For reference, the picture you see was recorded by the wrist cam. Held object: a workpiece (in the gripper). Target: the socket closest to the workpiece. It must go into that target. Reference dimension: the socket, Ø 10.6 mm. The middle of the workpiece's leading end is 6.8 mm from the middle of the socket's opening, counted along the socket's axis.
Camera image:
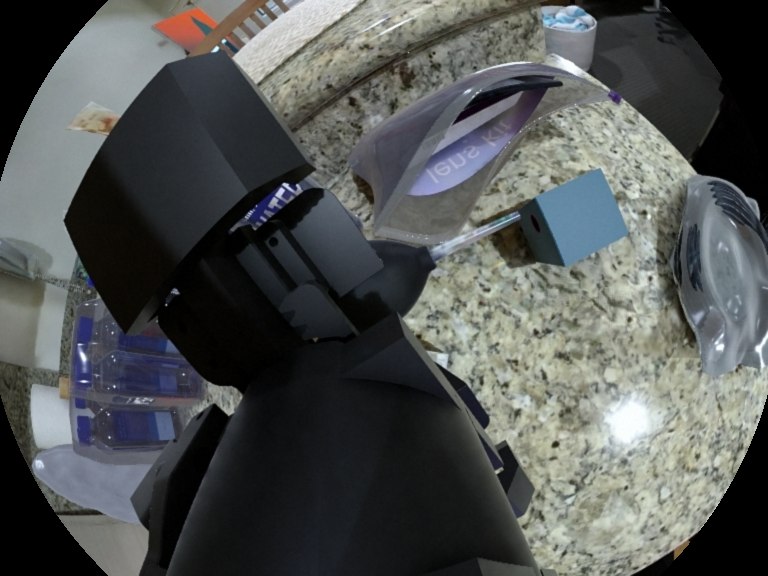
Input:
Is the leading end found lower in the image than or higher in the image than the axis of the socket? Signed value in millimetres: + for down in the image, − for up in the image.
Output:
-8.1

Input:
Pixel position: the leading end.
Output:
(520, 214)

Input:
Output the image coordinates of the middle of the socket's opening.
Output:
(535, 223)

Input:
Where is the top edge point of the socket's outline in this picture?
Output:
(531, 215)

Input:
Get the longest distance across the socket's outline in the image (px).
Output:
19 px

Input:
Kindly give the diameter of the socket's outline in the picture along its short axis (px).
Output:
5 px

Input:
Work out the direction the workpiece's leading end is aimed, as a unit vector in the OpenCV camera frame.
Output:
[0.86, -0.41, -0.30]

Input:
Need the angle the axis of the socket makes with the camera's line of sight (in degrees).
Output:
74 degrees

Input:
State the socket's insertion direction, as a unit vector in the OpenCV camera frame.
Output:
[0.86, -0.40, -0.32]

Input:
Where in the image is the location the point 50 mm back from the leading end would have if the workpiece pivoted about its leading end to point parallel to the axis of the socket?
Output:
(440, 252)

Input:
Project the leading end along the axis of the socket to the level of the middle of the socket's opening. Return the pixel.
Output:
(530, 209)

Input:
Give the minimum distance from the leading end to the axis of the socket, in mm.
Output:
9.0 mm
